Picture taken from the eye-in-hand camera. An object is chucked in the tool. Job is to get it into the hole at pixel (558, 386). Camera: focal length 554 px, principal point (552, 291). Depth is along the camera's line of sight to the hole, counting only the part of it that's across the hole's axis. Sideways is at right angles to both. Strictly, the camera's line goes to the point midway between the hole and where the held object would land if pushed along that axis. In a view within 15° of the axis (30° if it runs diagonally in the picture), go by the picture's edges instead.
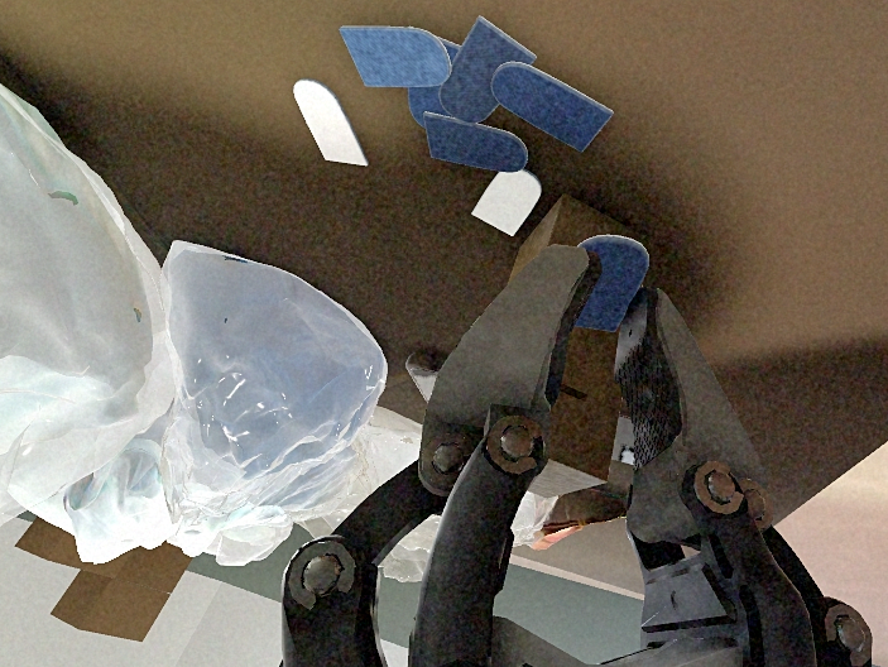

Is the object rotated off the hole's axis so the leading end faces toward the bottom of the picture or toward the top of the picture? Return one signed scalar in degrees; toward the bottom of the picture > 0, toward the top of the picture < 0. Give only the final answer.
14
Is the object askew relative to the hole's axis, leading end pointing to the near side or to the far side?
Far side
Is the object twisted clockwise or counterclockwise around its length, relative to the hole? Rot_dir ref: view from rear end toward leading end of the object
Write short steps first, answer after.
Across its leading end, its midline runs from (545, 319) to (615, 330)
Matched to the hole, that would run from (545, 314) to (614, 334)
So it's rolled about 9° counterclockwise
=> Counterclockwise
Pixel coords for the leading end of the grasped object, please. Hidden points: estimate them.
(580, 324)
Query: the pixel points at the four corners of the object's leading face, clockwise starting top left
(545, 316), (615, 327), (615, 332), (544, 321)
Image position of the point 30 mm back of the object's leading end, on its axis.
(611, 257)
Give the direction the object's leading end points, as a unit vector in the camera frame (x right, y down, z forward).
[-0.19, 0.55, 0.81]
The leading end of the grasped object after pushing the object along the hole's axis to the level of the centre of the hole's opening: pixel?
(540, 355)
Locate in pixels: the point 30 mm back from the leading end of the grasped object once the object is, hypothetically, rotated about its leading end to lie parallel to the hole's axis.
(643, 276)
